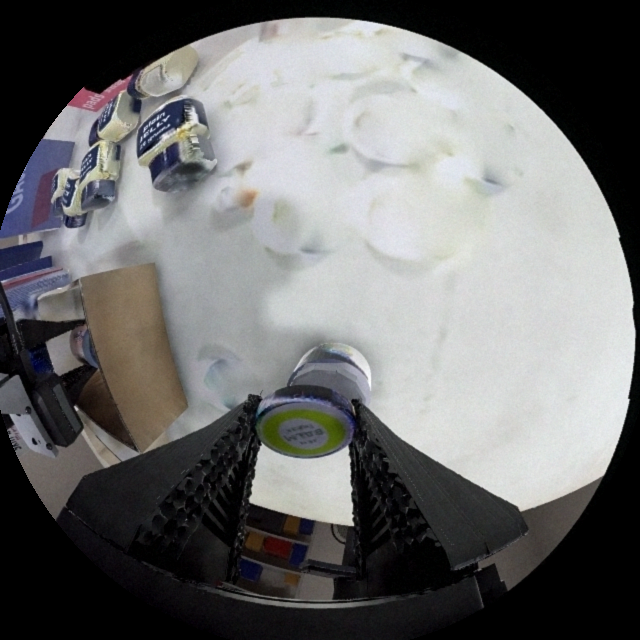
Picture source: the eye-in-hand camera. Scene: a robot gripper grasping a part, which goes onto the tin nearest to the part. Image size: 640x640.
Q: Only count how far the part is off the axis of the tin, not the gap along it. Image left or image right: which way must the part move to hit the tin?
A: Image right
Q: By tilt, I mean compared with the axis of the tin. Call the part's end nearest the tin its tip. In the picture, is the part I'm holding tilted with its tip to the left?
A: Yes
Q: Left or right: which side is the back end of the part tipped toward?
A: Right
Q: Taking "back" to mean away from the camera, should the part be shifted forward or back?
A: forward
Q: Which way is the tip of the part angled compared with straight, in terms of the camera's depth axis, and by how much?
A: Toward the camera, 4°
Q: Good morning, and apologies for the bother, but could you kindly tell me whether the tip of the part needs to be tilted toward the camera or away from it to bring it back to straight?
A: Away
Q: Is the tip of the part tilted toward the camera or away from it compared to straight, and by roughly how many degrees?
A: Toward the camera, 4°
